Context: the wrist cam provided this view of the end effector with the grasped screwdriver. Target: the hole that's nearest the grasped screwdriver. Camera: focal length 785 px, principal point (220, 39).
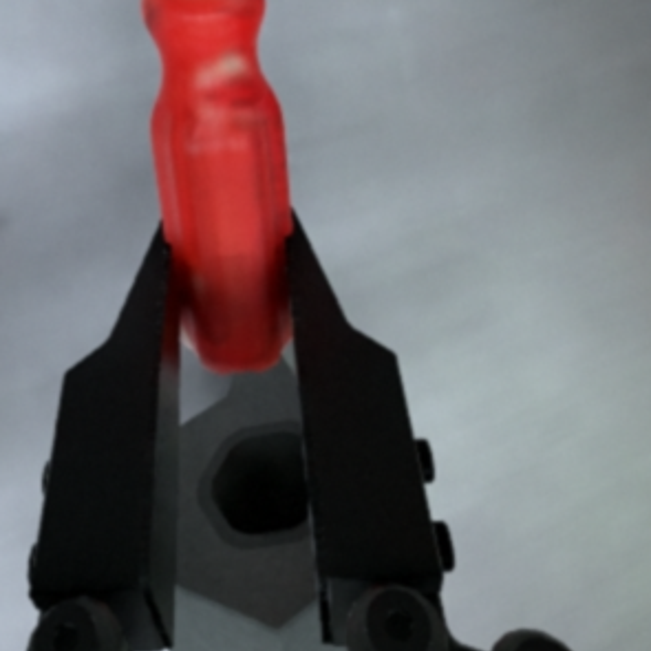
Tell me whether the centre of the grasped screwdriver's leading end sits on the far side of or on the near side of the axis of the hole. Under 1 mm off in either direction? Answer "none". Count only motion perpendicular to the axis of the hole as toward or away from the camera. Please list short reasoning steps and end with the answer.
Leading end at (241, 346), hole at (268, 479)
Gap along the axis ≈ 30.8 mm
Pushed straight in, it lands at (276, 476)
Its miss has a component of 0.9 px to the far side
Scale that way ≈ 4.56 px/mm
Offset = 0.9 / 4.56 = 0.2 mm
So: none
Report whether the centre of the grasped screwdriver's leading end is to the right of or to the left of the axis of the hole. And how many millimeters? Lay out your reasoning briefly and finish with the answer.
Leading end at (241, 346), hole at (268, 479)
Gap along the axis ≈ 30.8 mm
Pushed straight in, it lands at (276, 476)
Its miss has a component of 9.3 px right
Scale that way ≈ 5.36 px/mm
Offset = 9.3 / 5.36 = 1.7 mm
So: Right, 1.7 mm
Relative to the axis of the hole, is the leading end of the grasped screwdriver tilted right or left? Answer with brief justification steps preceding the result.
Leading end at (241, 346)
50 mm back along its center line: (212, 82)
If it were straight, that would be at (170, 90)
The difference has a component of 42.8 px right
At about 6.5 px/mm, that's 42.8 / 6.5 = 6.6 mm
Its tail end leans asin(6.6 / 50) = 8° that way, so its leading end points left
So: Left
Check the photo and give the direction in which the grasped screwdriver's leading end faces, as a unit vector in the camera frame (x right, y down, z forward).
[0.10, 0.94, 0.32]
